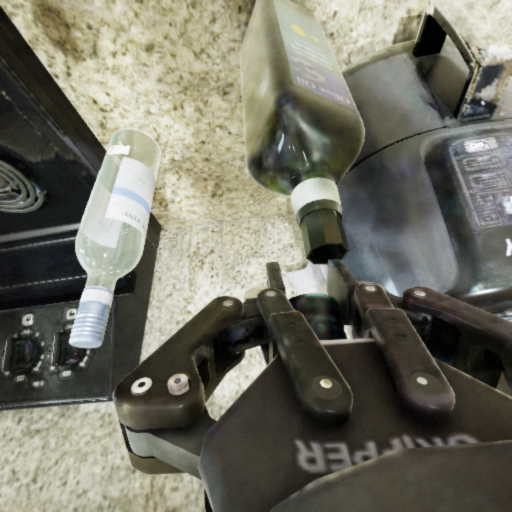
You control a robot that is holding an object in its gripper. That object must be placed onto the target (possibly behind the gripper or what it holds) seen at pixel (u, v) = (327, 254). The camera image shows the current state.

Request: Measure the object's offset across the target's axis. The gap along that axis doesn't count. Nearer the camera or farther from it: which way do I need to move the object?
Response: Farther from it.

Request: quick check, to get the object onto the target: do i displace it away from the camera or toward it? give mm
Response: away from the camera, 6 mm

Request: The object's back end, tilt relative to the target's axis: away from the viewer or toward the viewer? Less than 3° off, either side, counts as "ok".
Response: toward

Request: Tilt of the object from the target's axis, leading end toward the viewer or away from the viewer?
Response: away

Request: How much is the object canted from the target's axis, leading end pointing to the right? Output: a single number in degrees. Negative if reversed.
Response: -1

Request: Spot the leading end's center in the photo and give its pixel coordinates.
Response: [309, 308]

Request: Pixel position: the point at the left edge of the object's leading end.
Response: [280, 313]

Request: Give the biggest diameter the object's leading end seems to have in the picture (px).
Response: 58 px

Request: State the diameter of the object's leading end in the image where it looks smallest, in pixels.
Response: 29 px

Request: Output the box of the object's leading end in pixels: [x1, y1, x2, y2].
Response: [280, 292, 338, 322]

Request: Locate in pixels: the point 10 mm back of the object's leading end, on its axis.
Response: [312, 325]

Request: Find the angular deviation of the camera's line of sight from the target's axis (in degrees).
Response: 59°

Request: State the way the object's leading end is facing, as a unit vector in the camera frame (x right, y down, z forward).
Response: [-0.04, -0.76, 0.65]

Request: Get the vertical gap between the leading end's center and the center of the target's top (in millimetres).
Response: 35 mm

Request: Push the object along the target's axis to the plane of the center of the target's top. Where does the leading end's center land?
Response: [300, 254]

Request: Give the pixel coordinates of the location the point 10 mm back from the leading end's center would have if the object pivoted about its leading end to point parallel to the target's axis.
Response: [312, 326]
